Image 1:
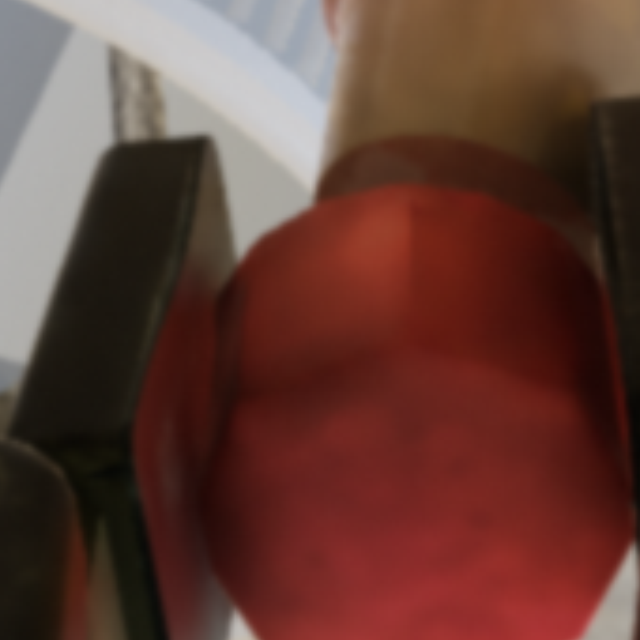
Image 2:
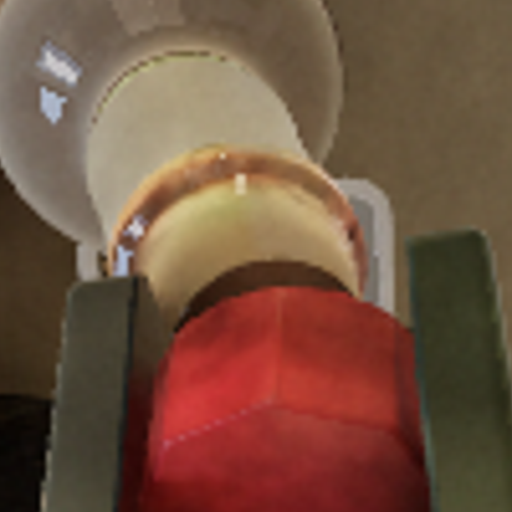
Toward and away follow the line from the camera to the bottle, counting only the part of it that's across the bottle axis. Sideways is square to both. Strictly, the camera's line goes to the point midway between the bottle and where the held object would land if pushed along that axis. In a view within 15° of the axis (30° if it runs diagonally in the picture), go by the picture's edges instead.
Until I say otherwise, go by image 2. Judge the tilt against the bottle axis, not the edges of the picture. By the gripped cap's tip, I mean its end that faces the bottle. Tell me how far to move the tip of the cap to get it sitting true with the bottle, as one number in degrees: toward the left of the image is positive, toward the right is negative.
16°
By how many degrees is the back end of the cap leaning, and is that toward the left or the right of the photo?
16°, toward the left.
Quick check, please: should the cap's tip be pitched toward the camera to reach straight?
No
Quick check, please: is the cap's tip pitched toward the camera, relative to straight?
Yes
